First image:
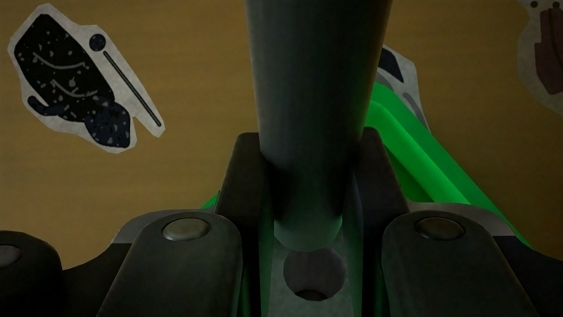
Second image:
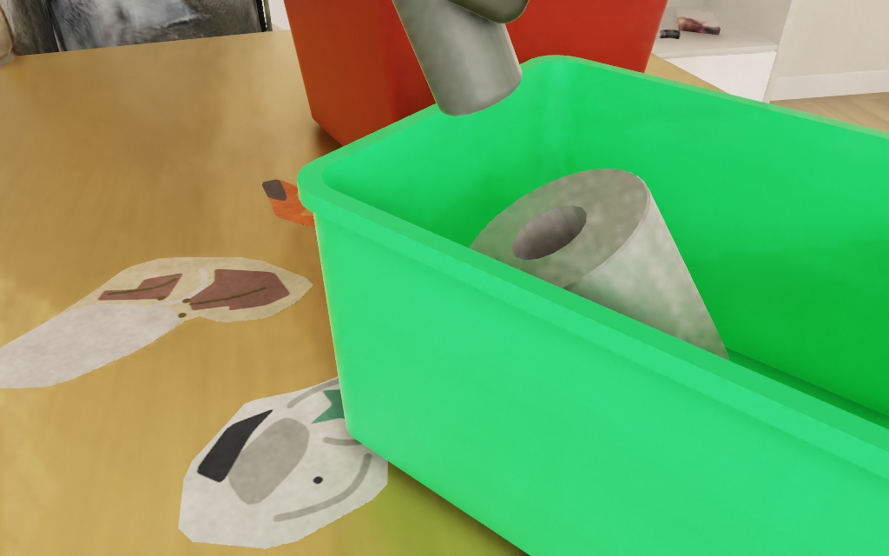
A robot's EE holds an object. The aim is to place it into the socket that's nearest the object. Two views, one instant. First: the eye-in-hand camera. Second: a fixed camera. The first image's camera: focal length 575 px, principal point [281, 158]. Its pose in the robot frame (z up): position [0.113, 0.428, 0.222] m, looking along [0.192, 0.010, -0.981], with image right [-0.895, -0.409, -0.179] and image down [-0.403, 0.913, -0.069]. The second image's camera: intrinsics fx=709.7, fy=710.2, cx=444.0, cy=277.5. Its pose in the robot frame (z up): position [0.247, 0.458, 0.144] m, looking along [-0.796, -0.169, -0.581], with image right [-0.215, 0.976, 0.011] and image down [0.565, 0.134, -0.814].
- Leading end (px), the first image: [304, 219]
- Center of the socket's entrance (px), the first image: [314, 270]
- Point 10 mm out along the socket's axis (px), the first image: [316, 254]
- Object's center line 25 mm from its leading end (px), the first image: [307, 171]
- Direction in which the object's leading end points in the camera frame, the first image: [0.02, 0.44, 0.90]
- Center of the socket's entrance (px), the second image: [548, 231]
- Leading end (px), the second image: [482, 98]
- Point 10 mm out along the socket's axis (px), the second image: [525, 193]
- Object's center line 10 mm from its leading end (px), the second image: [461, 45]
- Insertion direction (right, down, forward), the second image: [0.51, 0.73, 0.46]
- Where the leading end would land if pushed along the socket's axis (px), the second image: [561, 234]
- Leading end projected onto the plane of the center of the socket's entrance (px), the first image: [300, 276]

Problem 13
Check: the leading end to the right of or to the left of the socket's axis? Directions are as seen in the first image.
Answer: Left

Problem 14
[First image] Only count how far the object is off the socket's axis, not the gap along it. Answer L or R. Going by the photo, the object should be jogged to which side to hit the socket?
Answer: R

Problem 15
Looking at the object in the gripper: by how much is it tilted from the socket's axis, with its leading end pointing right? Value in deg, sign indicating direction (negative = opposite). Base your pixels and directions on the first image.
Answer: 0

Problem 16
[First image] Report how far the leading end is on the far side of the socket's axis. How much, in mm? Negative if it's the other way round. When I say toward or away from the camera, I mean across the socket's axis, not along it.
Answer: -2.0

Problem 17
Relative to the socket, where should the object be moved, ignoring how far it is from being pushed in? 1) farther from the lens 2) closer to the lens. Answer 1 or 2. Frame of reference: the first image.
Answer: 1

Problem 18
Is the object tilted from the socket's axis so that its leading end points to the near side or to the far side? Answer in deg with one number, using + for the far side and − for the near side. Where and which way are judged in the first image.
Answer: 8
